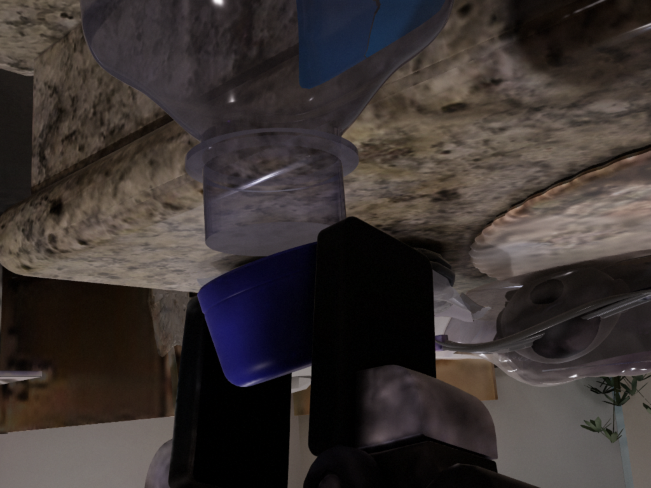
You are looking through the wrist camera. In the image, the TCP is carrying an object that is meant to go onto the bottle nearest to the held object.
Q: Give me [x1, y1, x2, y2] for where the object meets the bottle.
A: [210, 150, 440, 380]
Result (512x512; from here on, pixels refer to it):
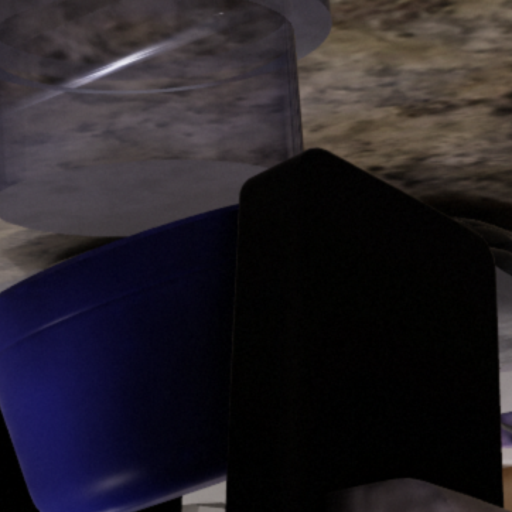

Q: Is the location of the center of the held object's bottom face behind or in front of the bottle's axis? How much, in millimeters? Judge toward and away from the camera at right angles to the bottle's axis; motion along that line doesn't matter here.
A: 0.5 mm in front

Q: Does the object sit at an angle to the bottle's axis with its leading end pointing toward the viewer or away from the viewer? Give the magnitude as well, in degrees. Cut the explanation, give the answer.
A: 3° toward

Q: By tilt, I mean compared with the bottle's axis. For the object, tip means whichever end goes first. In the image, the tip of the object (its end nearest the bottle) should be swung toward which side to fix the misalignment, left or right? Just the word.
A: right

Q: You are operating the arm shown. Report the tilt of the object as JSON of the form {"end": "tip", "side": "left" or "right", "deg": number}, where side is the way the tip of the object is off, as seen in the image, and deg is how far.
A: {"end": "tip", "side": "left", "deg": 15}

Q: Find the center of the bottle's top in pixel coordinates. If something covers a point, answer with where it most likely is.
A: (149, 201)

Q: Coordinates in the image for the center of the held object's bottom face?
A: (154, 258)

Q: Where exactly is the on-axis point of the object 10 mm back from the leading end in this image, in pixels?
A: (194, 376)

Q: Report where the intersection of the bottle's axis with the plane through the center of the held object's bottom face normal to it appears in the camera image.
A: (152, 260)

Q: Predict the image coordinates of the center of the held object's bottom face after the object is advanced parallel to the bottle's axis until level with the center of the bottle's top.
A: (151, 200)
